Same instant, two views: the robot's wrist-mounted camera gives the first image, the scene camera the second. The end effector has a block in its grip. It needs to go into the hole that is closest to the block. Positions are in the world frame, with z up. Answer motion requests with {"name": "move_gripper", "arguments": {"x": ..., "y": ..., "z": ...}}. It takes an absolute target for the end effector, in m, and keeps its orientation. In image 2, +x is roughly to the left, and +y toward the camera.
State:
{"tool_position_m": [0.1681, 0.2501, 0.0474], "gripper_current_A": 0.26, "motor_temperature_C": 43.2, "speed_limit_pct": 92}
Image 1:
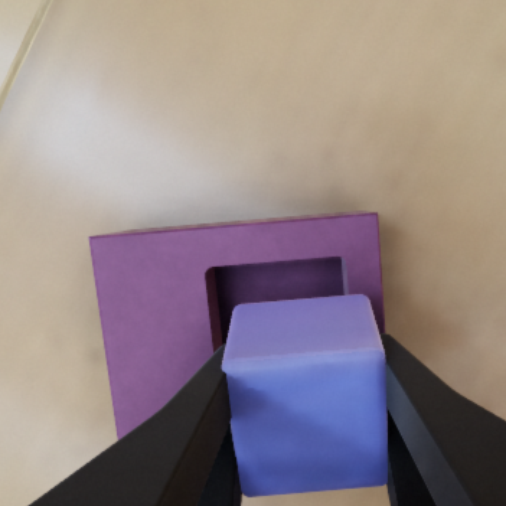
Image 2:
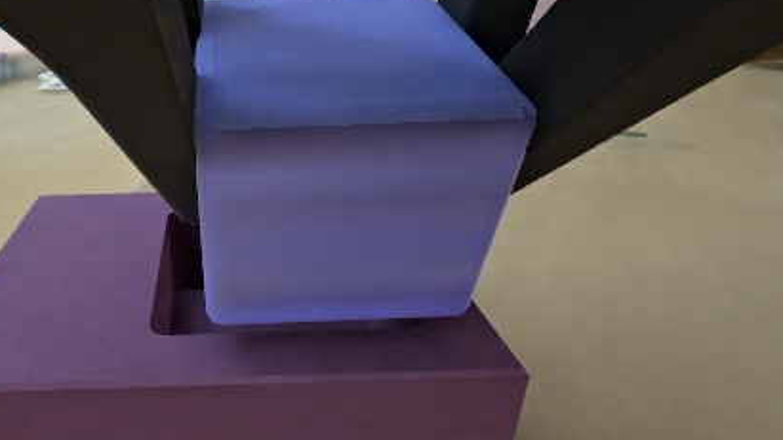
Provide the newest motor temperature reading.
43.2 C
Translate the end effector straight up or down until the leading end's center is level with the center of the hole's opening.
{"name": "move_gripper", "arguments": {"x": 0.1681, "y": 0.2501, "z": 0.0413}}
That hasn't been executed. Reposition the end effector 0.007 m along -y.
{"name": "move_gripper", "arguments": {"x": 0.1681, "y": 0.2431, "z": 0.0474}}
